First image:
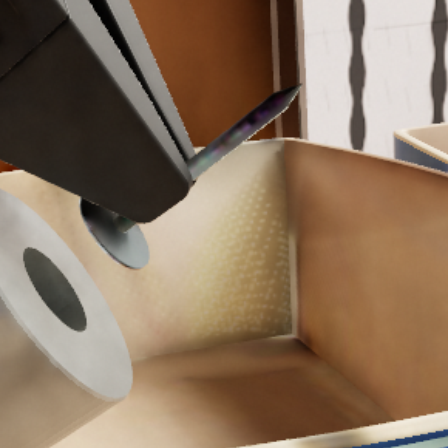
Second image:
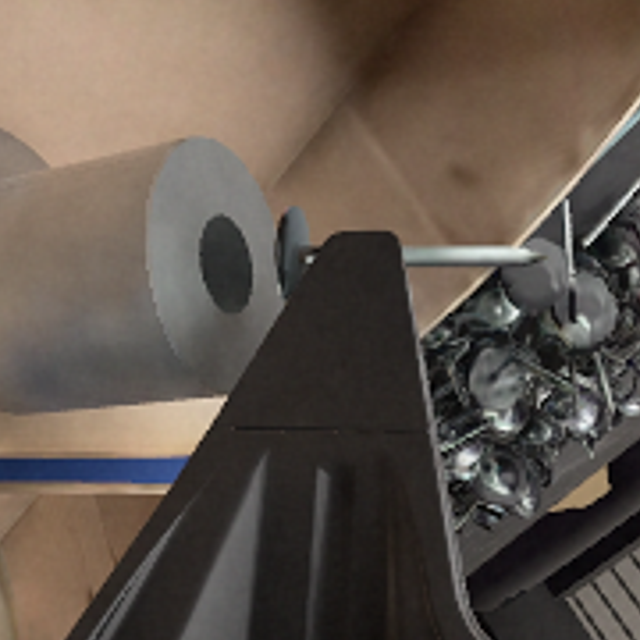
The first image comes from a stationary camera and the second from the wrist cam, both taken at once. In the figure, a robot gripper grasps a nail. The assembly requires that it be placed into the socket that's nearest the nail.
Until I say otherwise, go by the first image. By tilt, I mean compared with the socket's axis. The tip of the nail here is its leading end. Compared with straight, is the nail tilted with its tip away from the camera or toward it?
It's tilted with its tip away from the camera.
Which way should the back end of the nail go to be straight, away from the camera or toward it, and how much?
Away from the camera, 12 degrees.
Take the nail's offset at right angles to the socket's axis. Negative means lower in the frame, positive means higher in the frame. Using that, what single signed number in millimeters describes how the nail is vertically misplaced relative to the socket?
+2 mm
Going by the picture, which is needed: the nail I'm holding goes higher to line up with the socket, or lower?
lower
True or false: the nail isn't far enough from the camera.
False
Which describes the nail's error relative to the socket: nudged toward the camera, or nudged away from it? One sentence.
It's nudged away from the camera.
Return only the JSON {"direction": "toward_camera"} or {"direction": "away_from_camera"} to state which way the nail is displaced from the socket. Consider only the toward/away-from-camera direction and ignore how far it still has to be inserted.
{"direction": "away_from_camera"}
